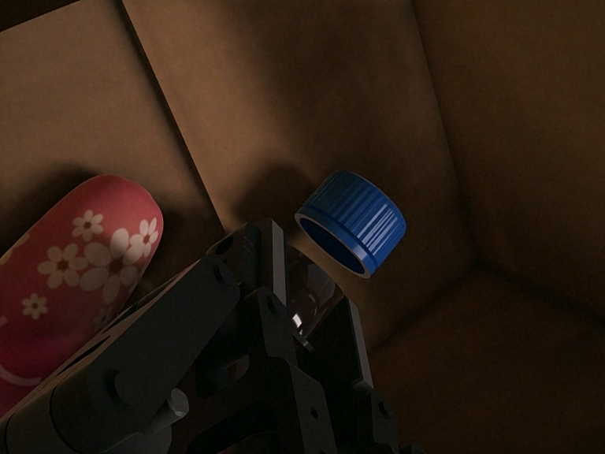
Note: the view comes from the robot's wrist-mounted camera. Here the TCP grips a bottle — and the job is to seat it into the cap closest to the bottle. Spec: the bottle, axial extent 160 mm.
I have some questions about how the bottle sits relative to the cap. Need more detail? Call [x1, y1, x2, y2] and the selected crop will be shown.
[260, 200, 390, 330]
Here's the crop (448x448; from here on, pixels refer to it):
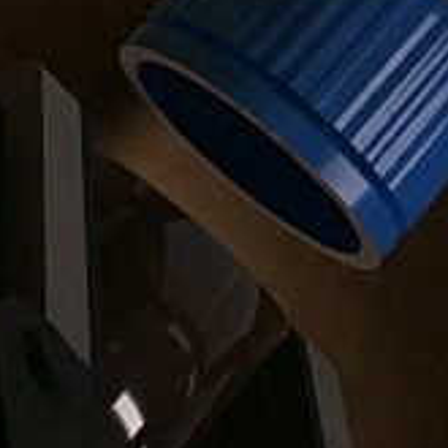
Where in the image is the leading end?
x=179, y=238
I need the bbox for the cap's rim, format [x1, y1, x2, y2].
[137, 60, 362, 254]
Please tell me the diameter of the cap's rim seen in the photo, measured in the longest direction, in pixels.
289 px
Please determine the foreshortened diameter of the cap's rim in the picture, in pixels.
59 px
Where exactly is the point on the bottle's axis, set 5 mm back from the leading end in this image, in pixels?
x=142, y=281
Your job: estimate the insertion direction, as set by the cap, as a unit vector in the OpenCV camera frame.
[0.64, -0.74, 0.20]
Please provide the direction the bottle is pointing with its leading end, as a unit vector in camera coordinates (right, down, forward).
[0.65, -0.74, 0.20]
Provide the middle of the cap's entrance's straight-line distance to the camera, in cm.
19.9 cm
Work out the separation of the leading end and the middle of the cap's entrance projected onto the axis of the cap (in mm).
9.5 mm
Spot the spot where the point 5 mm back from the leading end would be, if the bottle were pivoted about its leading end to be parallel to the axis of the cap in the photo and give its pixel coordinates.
x=142, y=281
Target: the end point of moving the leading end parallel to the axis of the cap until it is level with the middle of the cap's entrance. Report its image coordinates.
x=248, y=158
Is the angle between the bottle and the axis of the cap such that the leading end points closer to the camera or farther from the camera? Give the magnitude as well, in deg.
0°
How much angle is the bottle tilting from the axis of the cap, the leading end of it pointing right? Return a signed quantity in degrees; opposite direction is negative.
0
